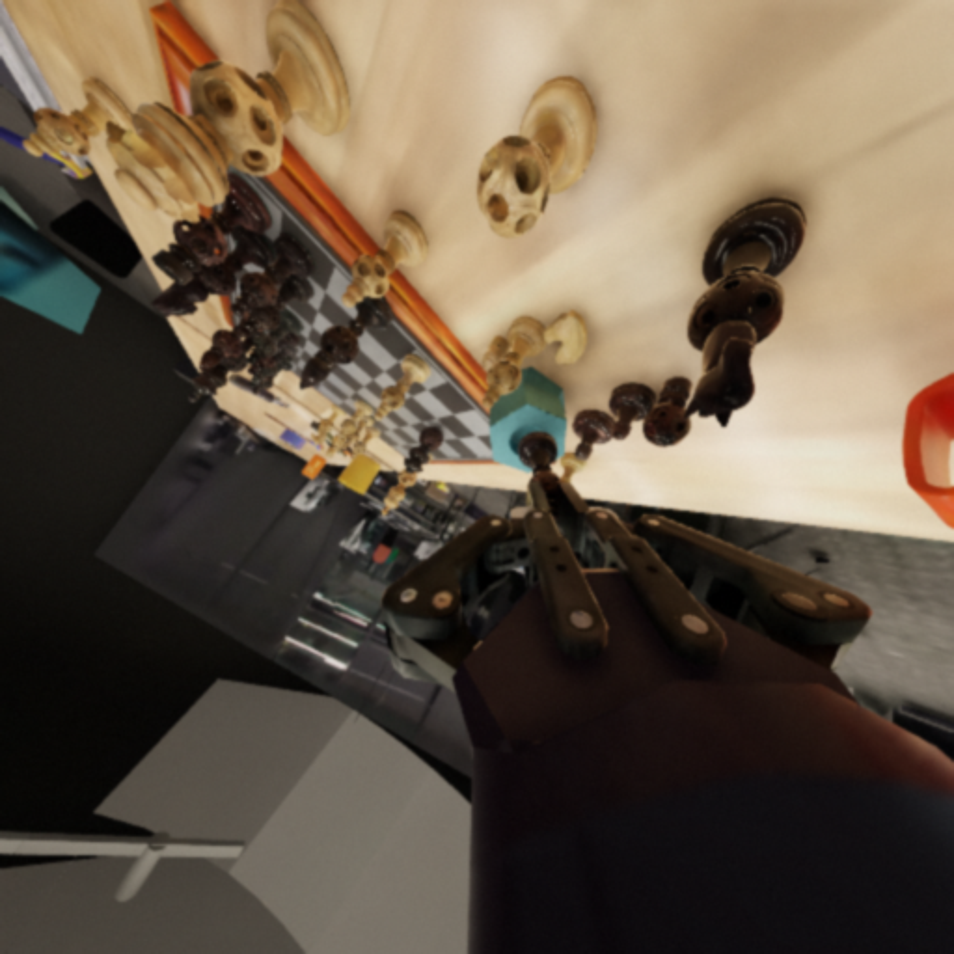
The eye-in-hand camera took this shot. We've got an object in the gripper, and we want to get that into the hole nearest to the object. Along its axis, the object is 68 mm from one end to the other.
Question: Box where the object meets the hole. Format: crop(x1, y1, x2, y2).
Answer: crop(450, 350, 640, 540)
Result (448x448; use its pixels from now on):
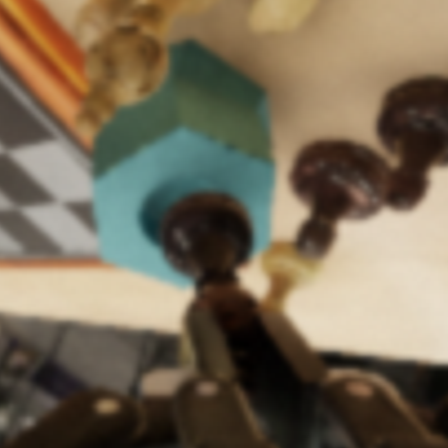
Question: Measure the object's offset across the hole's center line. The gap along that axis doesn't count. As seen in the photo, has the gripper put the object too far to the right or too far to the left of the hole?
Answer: It has put it too far to the right.
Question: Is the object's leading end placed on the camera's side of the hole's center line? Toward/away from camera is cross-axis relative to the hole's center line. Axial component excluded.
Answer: yes
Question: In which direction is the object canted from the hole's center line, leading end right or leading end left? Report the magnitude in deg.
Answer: left, 1°
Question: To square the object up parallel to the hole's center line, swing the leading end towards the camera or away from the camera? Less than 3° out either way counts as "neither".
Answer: neither
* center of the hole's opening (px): (183, 216)
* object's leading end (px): (204, 229)
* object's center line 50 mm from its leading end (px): (228, 343)
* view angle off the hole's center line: 36°
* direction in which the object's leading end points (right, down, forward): [0.04, -0.65, 0.76]
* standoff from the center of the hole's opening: 0.015 m
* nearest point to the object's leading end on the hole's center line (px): (187, 244)
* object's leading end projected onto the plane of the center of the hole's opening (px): (199, 201)
